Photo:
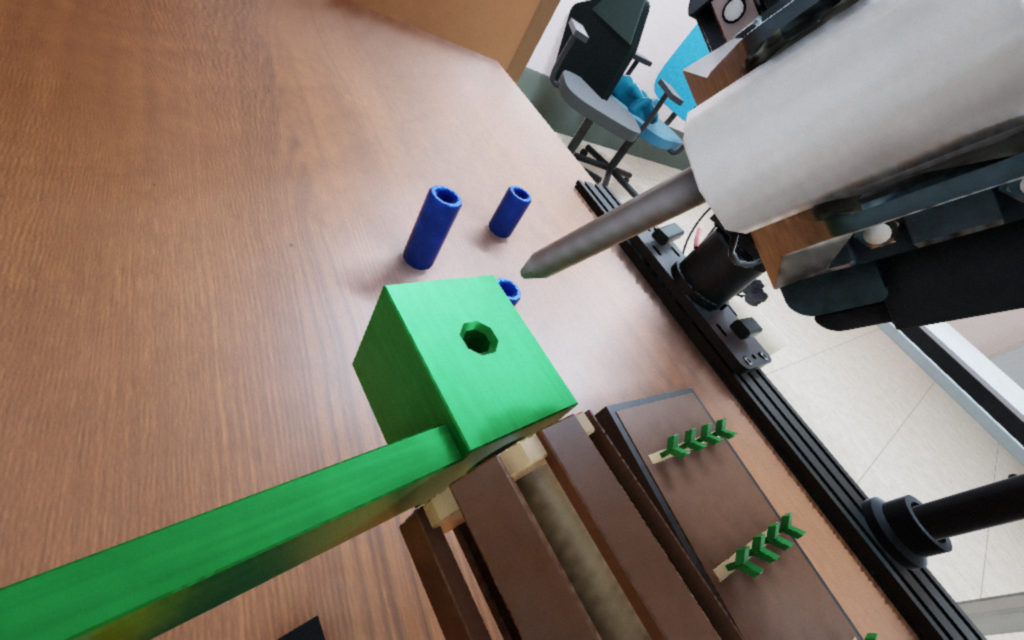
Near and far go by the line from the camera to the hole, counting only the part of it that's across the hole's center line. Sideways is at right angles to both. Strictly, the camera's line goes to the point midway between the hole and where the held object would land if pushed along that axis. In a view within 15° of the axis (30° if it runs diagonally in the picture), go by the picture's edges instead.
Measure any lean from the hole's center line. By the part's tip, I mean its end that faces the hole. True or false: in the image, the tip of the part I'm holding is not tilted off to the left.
False

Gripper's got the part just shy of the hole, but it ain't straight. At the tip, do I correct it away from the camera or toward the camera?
Toward

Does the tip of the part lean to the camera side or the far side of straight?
It leans to the far side, by 10°.

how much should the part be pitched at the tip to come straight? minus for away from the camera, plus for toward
+10°

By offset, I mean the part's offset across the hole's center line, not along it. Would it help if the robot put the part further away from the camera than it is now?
Yes

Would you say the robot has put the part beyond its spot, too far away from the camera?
No
